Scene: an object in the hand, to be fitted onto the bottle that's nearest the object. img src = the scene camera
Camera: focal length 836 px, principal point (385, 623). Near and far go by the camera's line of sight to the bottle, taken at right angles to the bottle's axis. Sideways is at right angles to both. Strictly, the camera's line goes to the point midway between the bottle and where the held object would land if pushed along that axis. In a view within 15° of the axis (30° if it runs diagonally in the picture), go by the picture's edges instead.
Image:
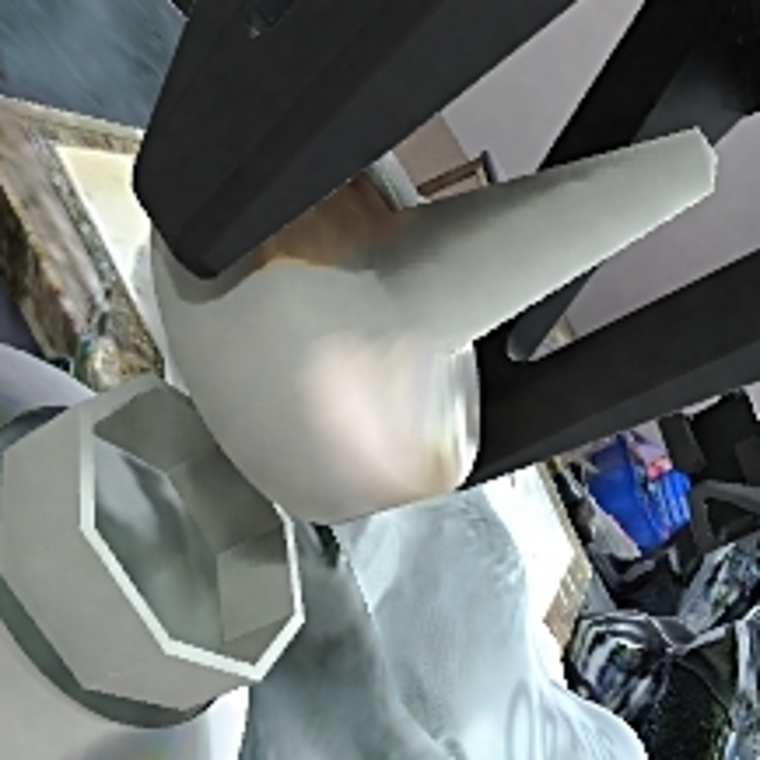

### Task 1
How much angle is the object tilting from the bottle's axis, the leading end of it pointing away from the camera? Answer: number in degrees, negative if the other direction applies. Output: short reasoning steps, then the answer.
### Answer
If it were straight, the object would be seen about 66° from end-on
It's seen about 60° from end-on
Its rear end leans 66 - 60 = 6° towards the camera, so its leading end points away from the camera
Answer: +6
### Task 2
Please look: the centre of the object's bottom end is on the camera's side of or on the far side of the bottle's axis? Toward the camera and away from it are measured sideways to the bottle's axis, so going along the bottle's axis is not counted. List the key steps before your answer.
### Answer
Leading end at (284, 347), bottle at (205, 524)
Gap along the axis ≈ 10.2 mm
Pushed straight on, it lands at (208, 392)
Its miss has a component of 69.6 px away from the camera
Scale that way ≈ 5.32 px/mm
Offset = 69.6 / 5.32 = 13.1 mm
Answer: Far side
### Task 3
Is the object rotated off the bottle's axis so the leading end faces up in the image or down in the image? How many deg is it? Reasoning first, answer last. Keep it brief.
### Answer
Leading end at (284, 347)
30 mm back along its center line: (569, 220)
If it were straight, that would be at (561, 180)
The difference has a component of 40.9 px down in the image
At about 12.68 px/mm, that's 40.9 / 12.68 = 3.2 mm
Its rear end leans asin(3.2 / 30) = 6° that way, so its leading end points up in the image
Answer: 6 deg up
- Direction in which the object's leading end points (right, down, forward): [-0.85, 0.19, 0.50]
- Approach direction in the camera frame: [-0.84, 0.32, 0.45]
